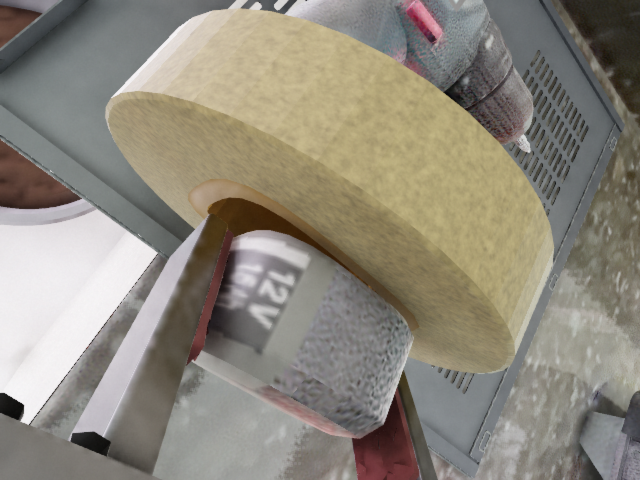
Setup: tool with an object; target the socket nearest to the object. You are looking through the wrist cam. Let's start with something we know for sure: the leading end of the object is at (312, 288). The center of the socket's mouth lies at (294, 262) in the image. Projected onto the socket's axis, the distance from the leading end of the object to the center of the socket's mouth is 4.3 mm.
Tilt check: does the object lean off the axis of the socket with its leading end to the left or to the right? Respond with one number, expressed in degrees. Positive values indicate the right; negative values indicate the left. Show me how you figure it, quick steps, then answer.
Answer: Leading end at (312, 288)
30 mm back along its center line: (259, 392)
If it were straight, that would be at (251, 387)
The difference has a component of 8.5 px to the right
At about 3.99 px/mm, that's 8.5 / 3.99 = 2.1 mm
Its rear end leans asin(2.1 / 30) = 4° that way, so its leading end points to the left
Answer: -4
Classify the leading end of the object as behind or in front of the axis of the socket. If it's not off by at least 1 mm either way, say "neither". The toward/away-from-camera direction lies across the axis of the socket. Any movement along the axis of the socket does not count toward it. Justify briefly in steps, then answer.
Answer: Leading end at (312, 288), socket at (294, 262)
Gap along the axis ≈ 4.3 mm
Pushed straight in, it lands at (320, 275)
Its miss has a component of 2.7 px toward the viewer
Scale that way ≈ 0.82 px/mm
Offset = 2.7 / 0.82 = 3.3 mm
Answer: In front
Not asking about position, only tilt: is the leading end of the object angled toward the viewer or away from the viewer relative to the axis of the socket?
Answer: Away
